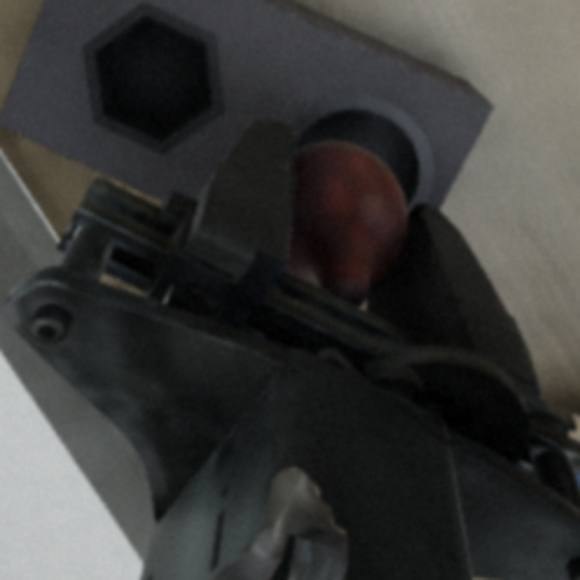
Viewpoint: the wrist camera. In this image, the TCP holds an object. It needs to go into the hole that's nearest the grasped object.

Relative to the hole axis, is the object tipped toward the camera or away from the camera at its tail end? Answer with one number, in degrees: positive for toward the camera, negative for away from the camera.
-8

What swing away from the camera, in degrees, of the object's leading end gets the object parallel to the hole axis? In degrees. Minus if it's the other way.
8

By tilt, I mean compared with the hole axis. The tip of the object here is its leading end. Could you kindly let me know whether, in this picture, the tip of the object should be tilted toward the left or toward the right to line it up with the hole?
The tip should be tilted toward the right.

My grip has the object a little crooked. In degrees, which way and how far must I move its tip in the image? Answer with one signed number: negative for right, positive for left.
-3°

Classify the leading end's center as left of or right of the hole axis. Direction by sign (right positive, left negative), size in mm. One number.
-6.3

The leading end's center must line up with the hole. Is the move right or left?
Right

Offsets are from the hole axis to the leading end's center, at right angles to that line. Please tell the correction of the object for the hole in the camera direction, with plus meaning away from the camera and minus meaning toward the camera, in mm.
+2.4 mm

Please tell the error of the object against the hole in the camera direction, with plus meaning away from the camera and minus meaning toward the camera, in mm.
-2.4 mm
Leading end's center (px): (330, 195)
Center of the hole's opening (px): (354, 172)
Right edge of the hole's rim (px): (419, 168)
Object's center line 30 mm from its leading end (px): (341, 268)
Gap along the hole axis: 23.6 mm
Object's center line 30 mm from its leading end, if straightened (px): (331, 248)
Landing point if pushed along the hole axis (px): (329, 165)
